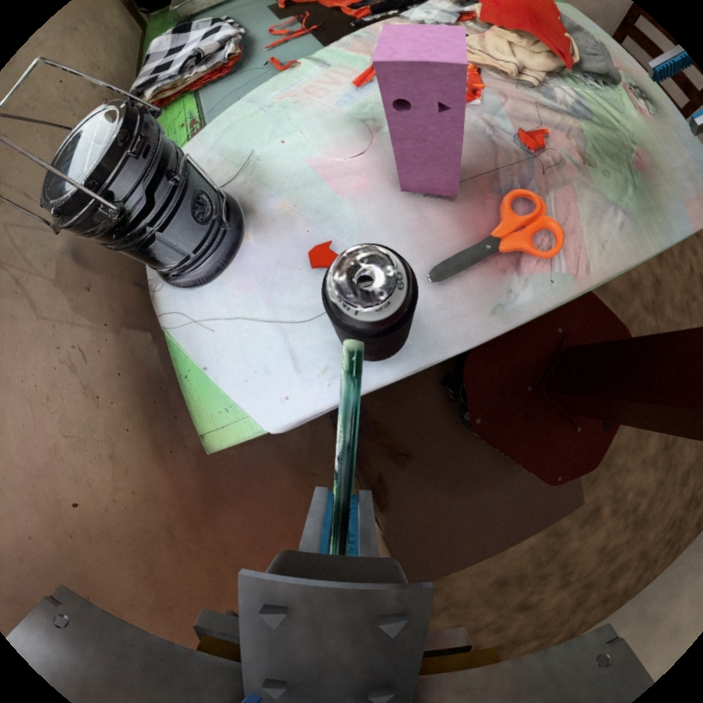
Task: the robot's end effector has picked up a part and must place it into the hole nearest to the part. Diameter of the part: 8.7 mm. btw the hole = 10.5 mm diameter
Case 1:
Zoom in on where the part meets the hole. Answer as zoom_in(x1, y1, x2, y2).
zoom_in(120, 30, 520, 430)
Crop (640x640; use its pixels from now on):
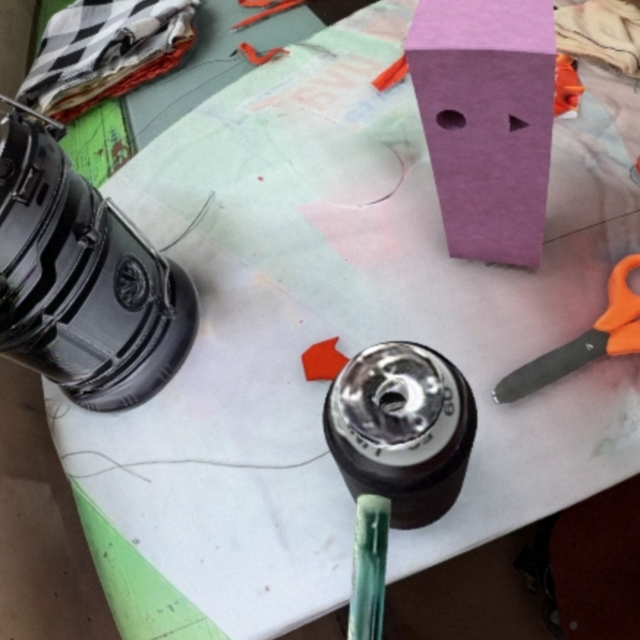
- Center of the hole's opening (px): [451, 120]
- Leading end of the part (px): [374, 495]
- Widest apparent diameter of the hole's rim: 31 px
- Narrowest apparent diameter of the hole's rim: 20 px
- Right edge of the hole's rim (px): [466, 123]
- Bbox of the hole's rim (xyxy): [435, 109, 466, 130]
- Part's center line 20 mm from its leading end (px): [369, 571]
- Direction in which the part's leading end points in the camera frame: [0.07, -1.00, -0.02]
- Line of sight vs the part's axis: 89°

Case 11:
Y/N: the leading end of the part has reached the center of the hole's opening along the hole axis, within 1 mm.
No
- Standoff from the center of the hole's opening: 0.1338 m
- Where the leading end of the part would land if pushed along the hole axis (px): [444, 123]

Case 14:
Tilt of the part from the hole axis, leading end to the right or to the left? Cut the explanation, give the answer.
Left

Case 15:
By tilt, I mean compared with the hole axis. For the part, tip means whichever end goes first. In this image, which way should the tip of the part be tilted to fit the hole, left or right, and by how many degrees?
Right, 7 degrees

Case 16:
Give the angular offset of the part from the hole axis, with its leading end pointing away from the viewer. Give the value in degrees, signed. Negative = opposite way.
-3

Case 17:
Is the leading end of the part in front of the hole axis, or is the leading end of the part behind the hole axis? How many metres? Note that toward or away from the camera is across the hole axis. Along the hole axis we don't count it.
0.0021 m behind

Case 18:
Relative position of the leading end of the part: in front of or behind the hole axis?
Behind

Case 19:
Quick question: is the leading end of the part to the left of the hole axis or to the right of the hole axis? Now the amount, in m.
0.0019 m left

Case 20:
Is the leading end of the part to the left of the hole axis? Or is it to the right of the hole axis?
Left
